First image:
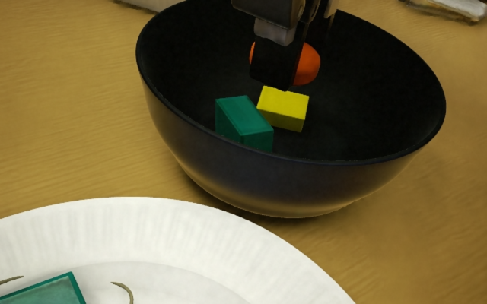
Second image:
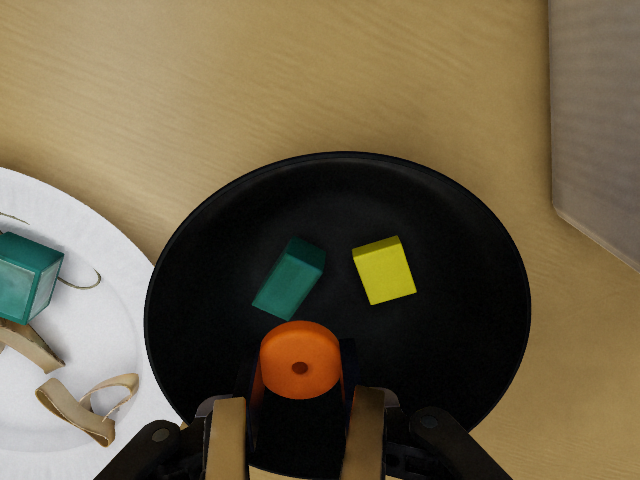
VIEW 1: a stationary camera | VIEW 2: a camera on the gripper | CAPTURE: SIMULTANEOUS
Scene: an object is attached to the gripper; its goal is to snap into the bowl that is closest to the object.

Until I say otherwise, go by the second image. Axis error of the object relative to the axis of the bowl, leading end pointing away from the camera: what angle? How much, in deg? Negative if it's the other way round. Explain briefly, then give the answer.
If it were straight, the object would be seen about 37° from end-on
It's seen about 39° from end-on
Its back end leans 39 - 37 = 2° away from the camera, so its leading end points toward the camera
Answer: -2
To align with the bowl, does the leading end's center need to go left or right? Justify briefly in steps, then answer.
Leading end at [300, 353], bowl at [339, 345]
Gap along the axis ≈ 3.0 mm
Pushed straight in, it lands at [300, 348]
Its miss has a component of 39.6 px left
Scale that way ≈ 2.25 px/mm
Offset = 39.6 / 2.25 = 17.6 mm
Answer: Right
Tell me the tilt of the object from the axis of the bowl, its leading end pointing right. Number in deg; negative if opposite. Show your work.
Leading end at [300, 353]
10 mm back along its center line: [299, 368]
If it were straight, that would be at [300, 368]
The difference has a component of 0.2 px left
At about 2.41 px/mm, that's 0.2 / 2.41 = 0.1 mm
Its back end leans asin(0.1 / 10) = 1° that way, so its leading end points right
Answer: 1
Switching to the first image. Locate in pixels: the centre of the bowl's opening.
[293, 59]
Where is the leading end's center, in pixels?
[282, 67]
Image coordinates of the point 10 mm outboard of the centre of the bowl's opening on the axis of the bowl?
[297, 43]
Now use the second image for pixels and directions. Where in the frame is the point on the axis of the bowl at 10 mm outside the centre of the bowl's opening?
[341, 359]
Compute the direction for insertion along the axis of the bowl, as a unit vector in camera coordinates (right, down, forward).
[-0.03, -0.38, 0.93]
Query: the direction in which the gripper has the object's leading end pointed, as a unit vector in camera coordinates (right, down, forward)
[-0.03, -0.40, 0.92]
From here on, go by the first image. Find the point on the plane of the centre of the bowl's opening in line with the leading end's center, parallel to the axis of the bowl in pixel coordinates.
[281, 72]
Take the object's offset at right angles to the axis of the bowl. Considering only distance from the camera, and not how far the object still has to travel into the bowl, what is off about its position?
It is too close to the camera
